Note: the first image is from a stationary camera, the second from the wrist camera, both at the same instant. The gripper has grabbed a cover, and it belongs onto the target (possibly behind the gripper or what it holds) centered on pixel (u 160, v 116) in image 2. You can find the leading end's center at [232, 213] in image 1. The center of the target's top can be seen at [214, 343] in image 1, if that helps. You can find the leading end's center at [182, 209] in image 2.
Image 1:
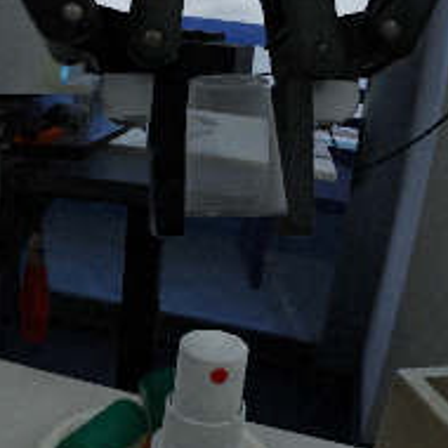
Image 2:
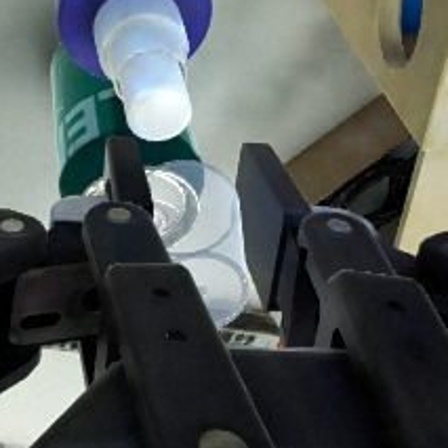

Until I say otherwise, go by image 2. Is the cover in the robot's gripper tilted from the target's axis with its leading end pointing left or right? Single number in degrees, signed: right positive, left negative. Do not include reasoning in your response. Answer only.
1
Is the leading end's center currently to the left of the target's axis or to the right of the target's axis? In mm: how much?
Left, 0.1 mm
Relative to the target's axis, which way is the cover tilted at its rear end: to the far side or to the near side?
Near side
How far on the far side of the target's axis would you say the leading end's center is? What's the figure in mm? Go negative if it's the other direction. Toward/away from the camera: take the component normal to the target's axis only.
0.4
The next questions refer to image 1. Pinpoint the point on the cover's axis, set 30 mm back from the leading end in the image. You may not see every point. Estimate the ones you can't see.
[229, 86]
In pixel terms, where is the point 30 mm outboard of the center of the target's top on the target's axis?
[229, 230]
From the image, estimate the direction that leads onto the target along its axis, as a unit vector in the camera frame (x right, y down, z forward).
[-0.09, 0.90, 0.43]
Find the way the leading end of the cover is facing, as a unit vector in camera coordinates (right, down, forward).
[0.03, 0.98, 0.22]
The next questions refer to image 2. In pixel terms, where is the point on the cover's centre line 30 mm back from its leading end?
[199, 288]
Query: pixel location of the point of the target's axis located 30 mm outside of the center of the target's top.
[179, 194]
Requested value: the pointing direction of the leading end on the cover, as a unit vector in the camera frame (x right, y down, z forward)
[0.04, -0.42, 0.91]
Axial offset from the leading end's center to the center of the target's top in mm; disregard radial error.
34.4 mm
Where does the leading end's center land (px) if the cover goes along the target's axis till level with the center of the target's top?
[159, 118]
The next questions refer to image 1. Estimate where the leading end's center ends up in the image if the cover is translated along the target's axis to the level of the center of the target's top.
[214, 344]
